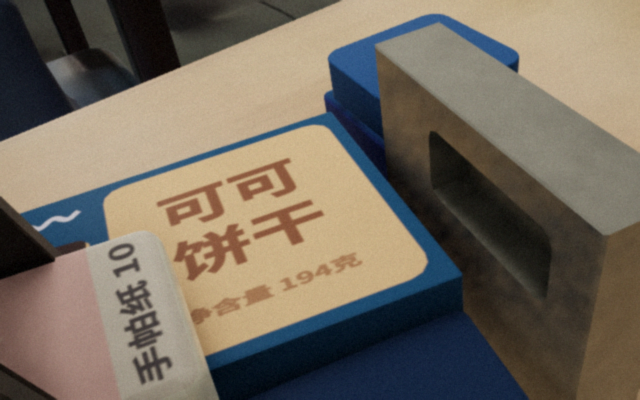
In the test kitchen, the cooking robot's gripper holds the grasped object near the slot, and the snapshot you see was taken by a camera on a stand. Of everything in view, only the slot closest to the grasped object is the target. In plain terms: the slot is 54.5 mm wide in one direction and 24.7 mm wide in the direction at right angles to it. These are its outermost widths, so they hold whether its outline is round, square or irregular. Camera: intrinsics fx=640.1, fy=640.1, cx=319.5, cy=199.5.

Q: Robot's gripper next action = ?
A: Turn the grasped object 7 deg counterclockwise, as seen from its rear end. Move the grasped object 3.9 mm down in the image and 8.9 mm toward the camera. Then push it straight in.
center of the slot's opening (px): (482, 210)
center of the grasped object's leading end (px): (189, 317)
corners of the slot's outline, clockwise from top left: (428, 125), (553, 237), (544, 308), (430, 190)
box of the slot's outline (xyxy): [428, 125, 553, 308]
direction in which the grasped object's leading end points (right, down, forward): [0.91, -0.35, 0.21]
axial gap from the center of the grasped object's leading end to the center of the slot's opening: 81.1 mm
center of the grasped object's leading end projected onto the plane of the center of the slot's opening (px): (463, 202)
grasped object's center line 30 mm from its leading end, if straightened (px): (72, 366)
